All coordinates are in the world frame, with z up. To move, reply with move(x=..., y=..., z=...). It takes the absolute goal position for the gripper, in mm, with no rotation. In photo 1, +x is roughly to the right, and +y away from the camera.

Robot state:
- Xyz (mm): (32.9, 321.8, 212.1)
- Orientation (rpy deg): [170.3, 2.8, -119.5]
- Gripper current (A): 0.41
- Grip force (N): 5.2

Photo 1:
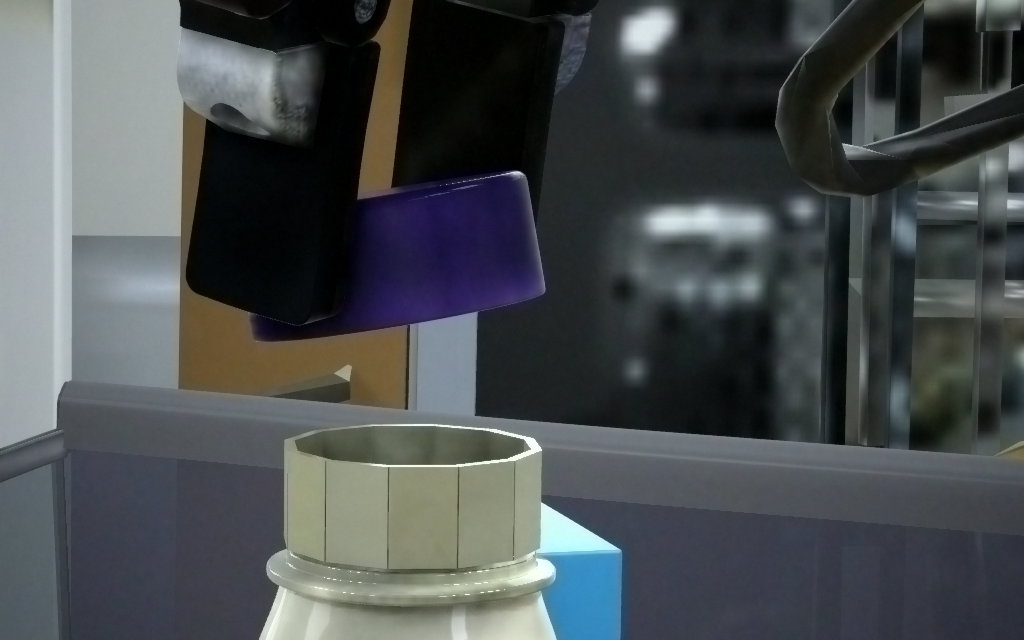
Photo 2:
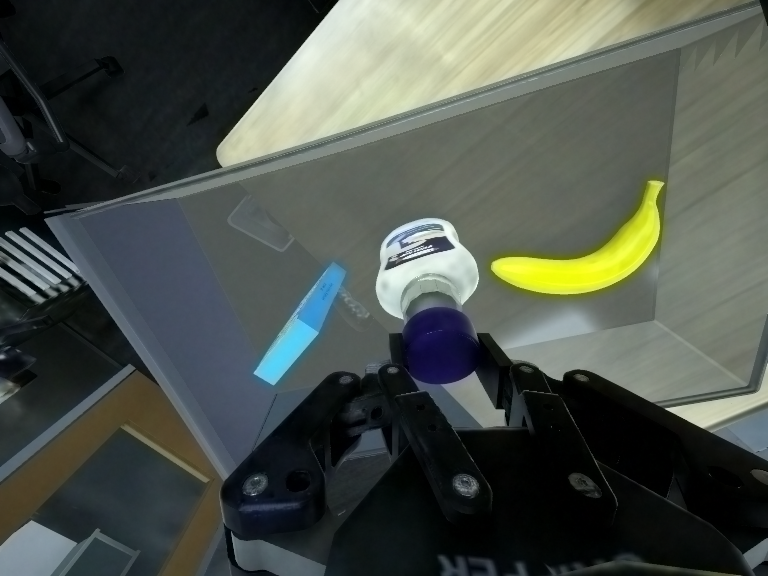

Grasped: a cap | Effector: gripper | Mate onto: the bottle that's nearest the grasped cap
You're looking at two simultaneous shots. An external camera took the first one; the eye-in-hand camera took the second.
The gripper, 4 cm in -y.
move(x=32.9, y=281.8, z=212.1)

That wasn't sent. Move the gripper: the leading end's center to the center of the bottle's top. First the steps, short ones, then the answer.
Now at (32.9, 321.8, 212.1)
Move by (1.9, -0.6, -17.7)
x: 32.9 + 1.9 = 34.8
y: 321.8 - 0.6 = 321.2
z: 212.1 - 17.7 = 194.4
Answer: move(x=34.8, y=321.2, z=194.4)
